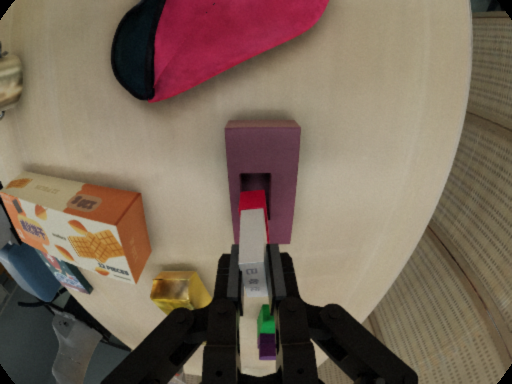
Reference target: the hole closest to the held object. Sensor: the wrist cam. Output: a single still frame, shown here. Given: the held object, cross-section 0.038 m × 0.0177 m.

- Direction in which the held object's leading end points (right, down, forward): [0.00, -0.51, 0.86]
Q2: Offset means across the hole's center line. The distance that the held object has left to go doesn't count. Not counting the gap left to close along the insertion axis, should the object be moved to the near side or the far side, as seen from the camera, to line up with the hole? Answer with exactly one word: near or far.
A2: near
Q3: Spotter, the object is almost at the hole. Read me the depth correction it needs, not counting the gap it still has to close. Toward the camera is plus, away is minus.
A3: +7.1 mm
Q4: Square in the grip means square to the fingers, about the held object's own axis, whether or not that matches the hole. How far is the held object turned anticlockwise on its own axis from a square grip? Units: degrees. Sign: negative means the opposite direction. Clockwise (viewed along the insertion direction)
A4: 6
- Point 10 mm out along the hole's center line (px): (255, 205)
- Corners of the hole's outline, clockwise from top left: (239, 173), (271, 172), (270, 220), (242, 220)
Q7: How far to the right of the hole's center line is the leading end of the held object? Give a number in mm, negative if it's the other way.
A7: -0.5
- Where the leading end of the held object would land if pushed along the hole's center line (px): (255, 205)
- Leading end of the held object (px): (255, 211)
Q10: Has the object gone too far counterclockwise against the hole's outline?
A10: Yes
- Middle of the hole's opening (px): (255, 198)
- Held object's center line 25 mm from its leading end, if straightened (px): (255, 233)
